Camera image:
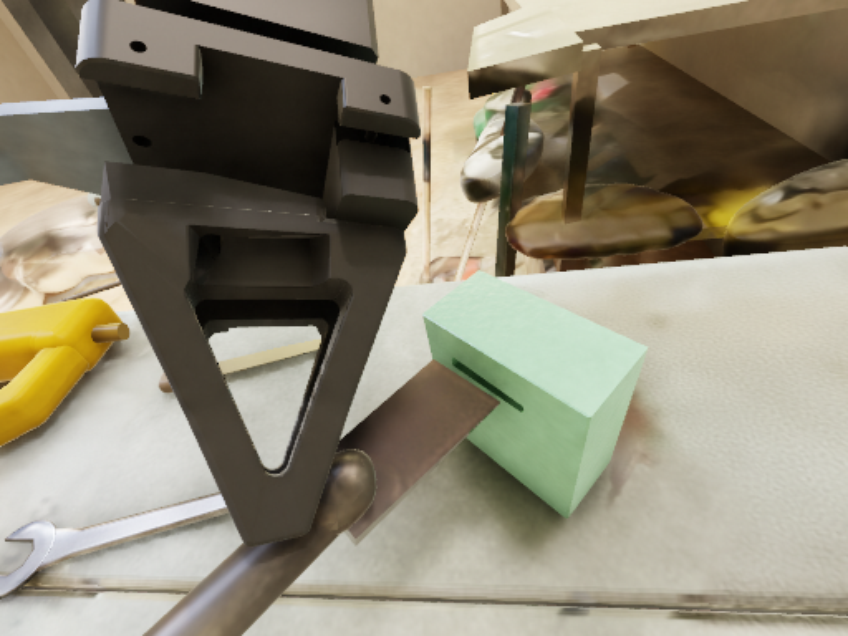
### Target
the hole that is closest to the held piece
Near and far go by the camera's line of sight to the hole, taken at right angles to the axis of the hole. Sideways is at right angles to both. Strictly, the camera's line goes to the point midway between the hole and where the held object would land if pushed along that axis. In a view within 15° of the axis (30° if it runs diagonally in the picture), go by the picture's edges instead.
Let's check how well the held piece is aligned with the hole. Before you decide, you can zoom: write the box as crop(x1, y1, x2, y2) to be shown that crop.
crop(170, 136, 670, 636)
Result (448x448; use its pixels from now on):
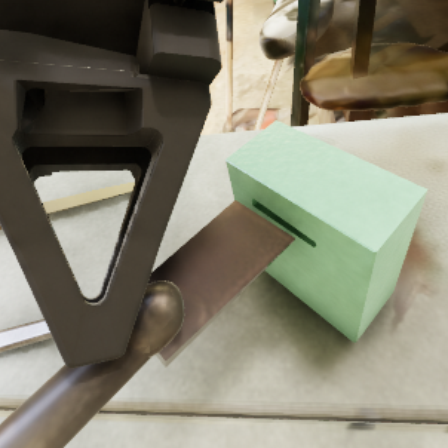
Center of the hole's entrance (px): (281, 221)
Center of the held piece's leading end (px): (263, 218)
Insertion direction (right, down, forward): [0.72, -0.56, 0.42]
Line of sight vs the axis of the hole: 65°
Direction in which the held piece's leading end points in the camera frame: [0.69, -0.55, 0.47]
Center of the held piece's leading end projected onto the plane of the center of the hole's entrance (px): (273, 209)
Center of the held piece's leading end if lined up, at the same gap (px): (272, 230)
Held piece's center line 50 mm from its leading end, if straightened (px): (162, 311)

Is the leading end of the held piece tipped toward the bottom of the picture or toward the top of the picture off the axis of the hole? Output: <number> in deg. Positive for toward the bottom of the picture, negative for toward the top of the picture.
-1

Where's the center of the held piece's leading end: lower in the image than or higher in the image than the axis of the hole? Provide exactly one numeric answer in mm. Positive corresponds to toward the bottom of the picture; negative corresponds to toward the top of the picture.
-5.7

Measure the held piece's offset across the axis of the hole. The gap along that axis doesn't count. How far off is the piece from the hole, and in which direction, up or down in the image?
5.7 mm up

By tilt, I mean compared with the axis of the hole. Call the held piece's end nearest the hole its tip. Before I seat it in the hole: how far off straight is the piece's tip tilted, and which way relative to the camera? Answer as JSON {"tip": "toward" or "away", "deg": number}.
{"tip": "away", "deg": 3}

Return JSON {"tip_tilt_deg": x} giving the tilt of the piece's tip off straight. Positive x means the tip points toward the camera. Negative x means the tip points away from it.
{"tip_tilt_deg": -3}
